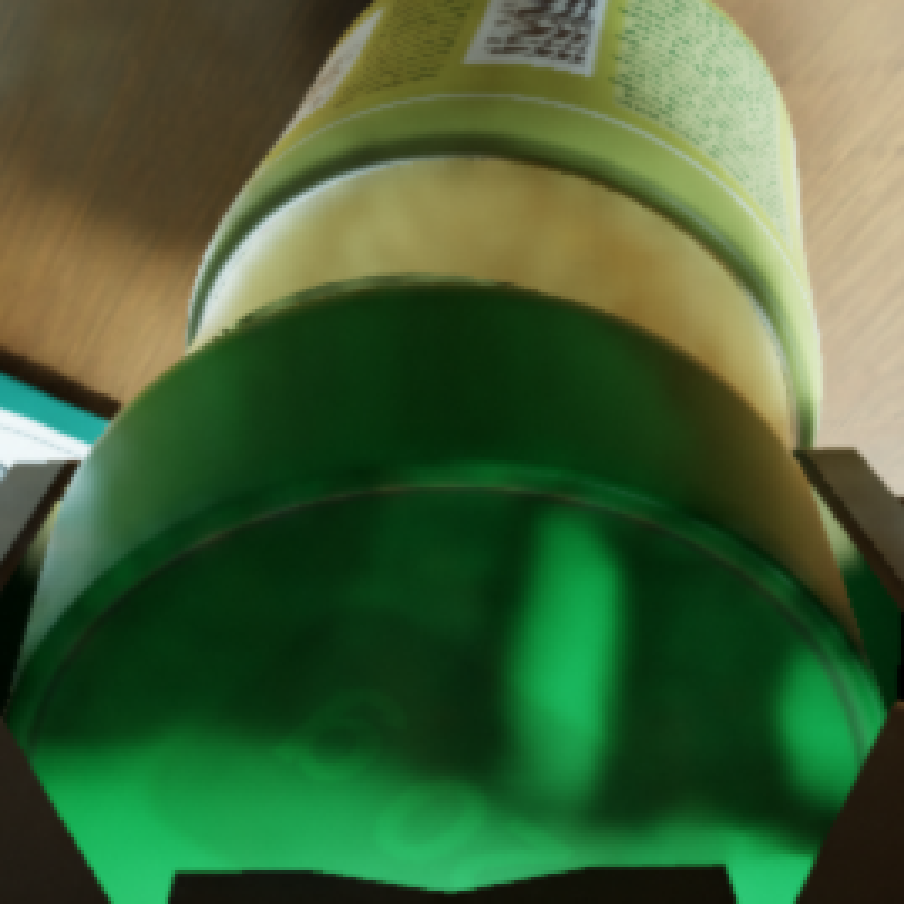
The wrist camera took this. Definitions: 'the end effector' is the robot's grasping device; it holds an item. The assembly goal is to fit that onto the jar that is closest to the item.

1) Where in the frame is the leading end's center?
(437, 623)

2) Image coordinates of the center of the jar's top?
(454, 552)

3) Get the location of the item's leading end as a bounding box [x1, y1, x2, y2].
[45, 281, 830, 893]

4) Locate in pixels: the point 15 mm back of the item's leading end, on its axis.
(441, 754)

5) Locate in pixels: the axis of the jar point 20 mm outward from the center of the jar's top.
(414, 720)

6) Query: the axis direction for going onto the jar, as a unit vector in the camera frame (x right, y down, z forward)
[0.19, -0.51, 0.84]

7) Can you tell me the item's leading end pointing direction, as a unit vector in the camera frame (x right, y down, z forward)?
[0.00, -0.45, 0.89]

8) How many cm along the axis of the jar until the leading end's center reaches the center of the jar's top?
0.93 cm

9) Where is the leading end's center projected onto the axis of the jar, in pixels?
(437, 625)

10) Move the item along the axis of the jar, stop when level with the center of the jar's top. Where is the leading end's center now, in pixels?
(454, 550)

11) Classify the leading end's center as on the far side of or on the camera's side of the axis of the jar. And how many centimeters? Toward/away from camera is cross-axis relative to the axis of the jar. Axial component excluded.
0.03 cm to the camera's side

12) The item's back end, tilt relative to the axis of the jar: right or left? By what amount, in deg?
10 deg right

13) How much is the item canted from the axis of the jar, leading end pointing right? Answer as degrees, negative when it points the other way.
-10

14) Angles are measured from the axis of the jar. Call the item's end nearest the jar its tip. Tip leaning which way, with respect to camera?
Away from the camera.

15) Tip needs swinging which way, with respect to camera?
Toward the camera.
